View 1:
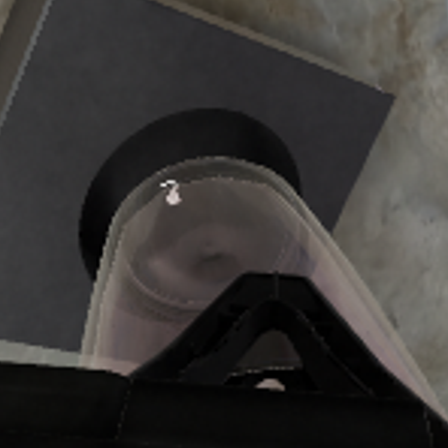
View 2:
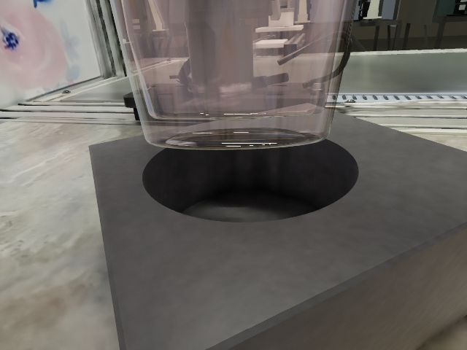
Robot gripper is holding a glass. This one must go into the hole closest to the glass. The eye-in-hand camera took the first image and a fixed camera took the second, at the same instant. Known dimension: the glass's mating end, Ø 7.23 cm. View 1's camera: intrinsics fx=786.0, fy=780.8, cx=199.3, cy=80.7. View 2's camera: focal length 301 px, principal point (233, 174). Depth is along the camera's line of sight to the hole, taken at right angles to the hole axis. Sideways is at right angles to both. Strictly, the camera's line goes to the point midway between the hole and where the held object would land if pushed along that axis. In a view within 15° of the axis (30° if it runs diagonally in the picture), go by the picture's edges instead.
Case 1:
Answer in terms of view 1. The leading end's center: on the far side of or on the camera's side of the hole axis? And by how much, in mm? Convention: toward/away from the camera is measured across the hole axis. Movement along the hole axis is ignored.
far side, 4 mm
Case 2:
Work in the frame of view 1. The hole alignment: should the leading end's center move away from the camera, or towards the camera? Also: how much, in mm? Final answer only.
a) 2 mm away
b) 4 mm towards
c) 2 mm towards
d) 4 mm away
b
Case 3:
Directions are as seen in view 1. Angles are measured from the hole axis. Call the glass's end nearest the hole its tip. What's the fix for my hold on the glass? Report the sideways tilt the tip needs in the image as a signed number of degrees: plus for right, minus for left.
-15.6°
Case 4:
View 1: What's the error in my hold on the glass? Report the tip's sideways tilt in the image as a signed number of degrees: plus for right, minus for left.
15.6°
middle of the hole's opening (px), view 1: (195, 219)
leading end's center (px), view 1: (208, 239)
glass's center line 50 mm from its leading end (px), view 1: (234, 362)
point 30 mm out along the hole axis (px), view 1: (232, 266)
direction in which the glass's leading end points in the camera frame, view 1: [-0.12, -0.44, 0.89]
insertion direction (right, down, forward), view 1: [-0.34, -0.28, 0.90]
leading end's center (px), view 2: (236, 139)
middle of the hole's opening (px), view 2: (248, 160)
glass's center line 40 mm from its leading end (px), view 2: (233, 16)
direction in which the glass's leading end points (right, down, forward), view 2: [0.03, 0.98, 0.20]
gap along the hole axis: 8 mm
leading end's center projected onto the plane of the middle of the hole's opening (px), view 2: (237, 159)
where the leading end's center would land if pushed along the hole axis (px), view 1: (199, 228)
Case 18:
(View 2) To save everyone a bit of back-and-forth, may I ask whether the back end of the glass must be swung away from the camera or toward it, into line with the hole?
Toward
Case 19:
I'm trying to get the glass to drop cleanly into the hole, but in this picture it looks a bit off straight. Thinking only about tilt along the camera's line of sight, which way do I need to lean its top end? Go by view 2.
Toward the camera
